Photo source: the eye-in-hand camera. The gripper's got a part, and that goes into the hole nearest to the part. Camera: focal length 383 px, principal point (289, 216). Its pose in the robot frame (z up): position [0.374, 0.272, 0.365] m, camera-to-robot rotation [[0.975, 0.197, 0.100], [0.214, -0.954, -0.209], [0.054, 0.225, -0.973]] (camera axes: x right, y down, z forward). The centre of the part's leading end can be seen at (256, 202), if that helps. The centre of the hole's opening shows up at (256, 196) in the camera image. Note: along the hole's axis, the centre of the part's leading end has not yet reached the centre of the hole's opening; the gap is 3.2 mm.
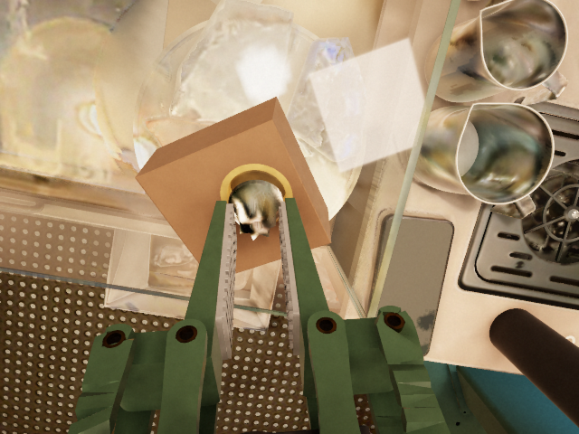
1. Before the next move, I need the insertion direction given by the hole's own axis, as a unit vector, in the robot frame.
[0.00, 0.37, -0.93]

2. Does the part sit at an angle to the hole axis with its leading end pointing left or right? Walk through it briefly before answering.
Leading end at (256, 202)
10 mm back along its center line: (256, 215)
If it were straight, that would be at (253, 214)
The difference has a component of 2.7 px right
At about 2.13 px/mm, that's 2.7 / 2.13 = 1.3 mm
Its tail end leans asin(1.3 / 10) = 7° that way, so its leading end points left
Answer: Left

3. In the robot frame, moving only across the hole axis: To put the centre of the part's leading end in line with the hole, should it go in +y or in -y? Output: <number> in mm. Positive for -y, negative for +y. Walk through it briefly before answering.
Move right ≈ -0.4 mm, along [1.00, 0.01, 0.00]
Move away from the camera ≈ -1.6 mm, along [0.01, -0.93, -0.37]
y: -0.4 × 0.01 + -1.6 × -0.93 = 1.5 mm
Answer: -1.5

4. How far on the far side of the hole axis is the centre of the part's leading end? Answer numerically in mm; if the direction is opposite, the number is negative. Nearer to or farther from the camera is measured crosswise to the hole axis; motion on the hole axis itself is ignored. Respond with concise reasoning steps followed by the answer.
Leading end at (256, 202), hole at (256, 196)
Gap along the axis ≈ 3.2 mm
Pushed straight in, it lands at (256, 199)
Its miss has a component of 2.8 px away from the camera
Scale that way ≈ 1.71 px/mm
Offset = 2.8 / 1.71 = 1.6 mm
Answer: 1.6
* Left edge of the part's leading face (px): (228, 199)
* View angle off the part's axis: 37°
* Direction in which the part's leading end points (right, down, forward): [-0.08, -0.62, 0.78]
